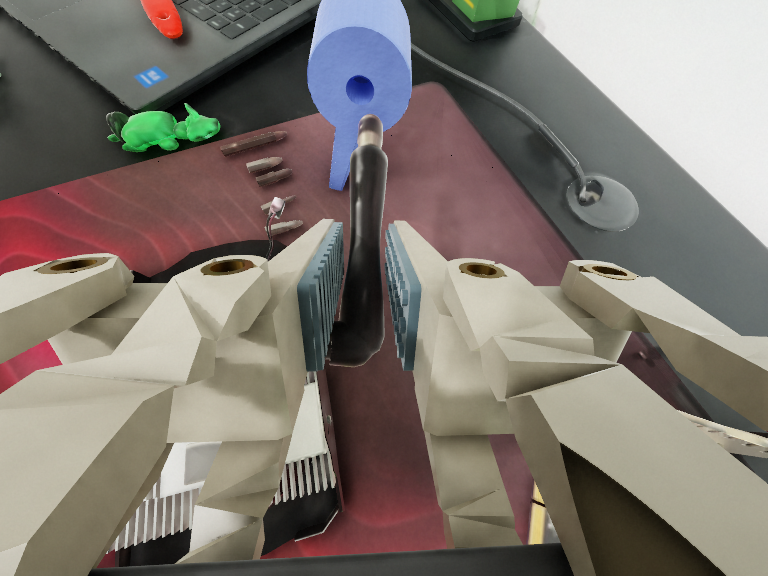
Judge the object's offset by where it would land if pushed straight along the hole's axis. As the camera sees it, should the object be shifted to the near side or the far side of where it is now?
the far side
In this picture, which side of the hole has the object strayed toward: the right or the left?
It has strayed toward the right.
